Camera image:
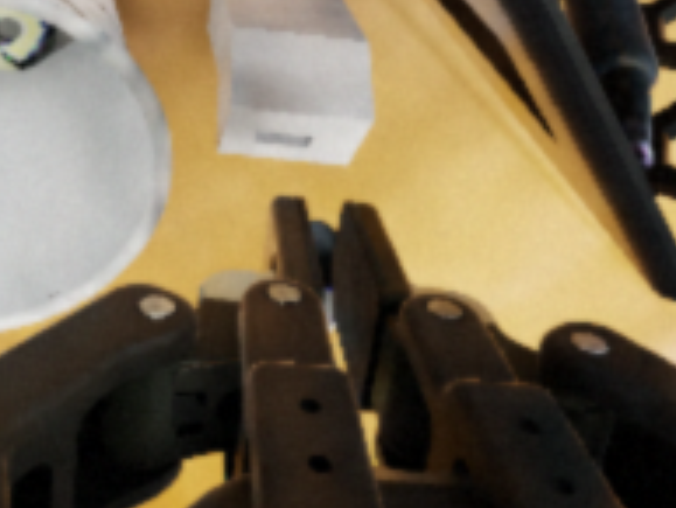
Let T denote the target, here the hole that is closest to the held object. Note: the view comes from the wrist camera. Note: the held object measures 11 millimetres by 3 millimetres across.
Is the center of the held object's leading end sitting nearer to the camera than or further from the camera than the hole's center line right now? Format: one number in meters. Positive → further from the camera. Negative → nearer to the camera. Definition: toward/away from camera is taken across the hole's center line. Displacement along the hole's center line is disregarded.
-0.0108
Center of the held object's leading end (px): (314, 222)
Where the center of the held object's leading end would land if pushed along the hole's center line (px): (311, 115)

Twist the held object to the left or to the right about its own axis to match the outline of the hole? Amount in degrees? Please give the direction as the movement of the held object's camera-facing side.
Can't tell exactly from this view: somewhere between 8.0° right and 39.0° right. I'd look again from closer, or from another side.
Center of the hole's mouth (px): (282, 139)
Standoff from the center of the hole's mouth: 0.0261 m
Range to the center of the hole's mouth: 20.3 cm

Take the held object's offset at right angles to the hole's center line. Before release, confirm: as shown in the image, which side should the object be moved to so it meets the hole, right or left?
Left

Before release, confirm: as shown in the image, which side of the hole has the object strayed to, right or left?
Right
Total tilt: 5.4°
